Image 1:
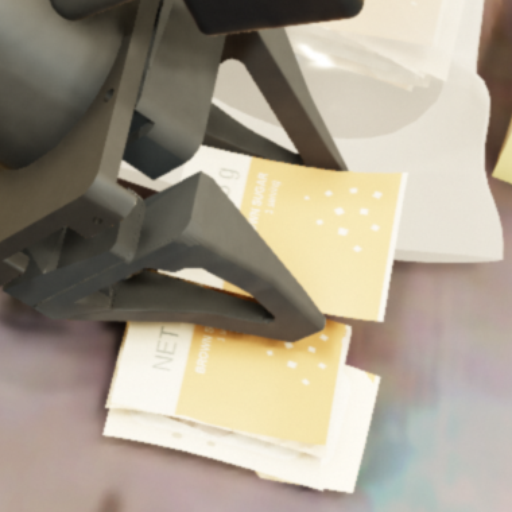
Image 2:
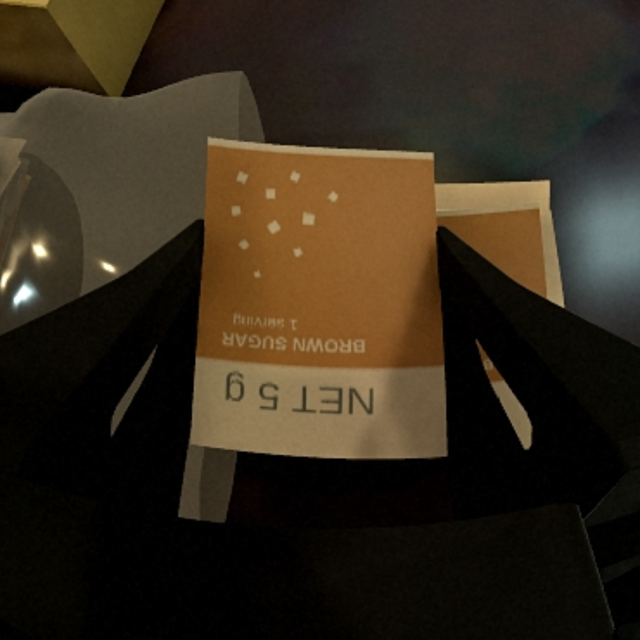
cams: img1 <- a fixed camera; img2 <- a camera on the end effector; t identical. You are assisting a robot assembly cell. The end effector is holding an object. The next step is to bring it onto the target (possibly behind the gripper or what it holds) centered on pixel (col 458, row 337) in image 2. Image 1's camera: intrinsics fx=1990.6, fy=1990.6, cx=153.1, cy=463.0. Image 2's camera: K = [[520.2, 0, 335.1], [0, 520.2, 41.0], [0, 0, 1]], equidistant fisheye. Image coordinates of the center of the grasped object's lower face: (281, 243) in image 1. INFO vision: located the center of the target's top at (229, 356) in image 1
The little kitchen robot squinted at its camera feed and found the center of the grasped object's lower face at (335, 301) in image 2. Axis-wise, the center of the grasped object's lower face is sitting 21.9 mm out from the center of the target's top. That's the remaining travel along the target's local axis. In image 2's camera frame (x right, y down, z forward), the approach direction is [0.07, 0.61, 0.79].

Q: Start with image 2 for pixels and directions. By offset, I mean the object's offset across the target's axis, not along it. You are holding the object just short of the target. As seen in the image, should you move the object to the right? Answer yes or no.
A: Yes
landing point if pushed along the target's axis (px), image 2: (341, 314)
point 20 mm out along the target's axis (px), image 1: (242, 315)
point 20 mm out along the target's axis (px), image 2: (473, 329)

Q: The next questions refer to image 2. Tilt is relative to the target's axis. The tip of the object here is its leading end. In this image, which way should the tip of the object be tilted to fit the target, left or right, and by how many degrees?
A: Right, 5 degrees

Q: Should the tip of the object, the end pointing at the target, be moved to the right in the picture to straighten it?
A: Yes
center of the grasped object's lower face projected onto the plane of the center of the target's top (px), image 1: (265, 288)
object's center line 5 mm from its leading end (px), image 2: (336, 299)
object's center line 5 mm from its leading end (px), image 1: (283, 233)

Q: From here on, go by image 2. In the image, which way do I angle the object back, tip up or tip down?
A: Tip down

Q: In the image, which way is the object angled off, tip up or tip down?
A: Tip up

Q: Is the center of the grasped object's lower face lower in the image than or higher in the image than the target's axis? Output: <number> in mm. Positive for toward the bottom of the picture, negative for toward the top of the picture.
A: -7.3
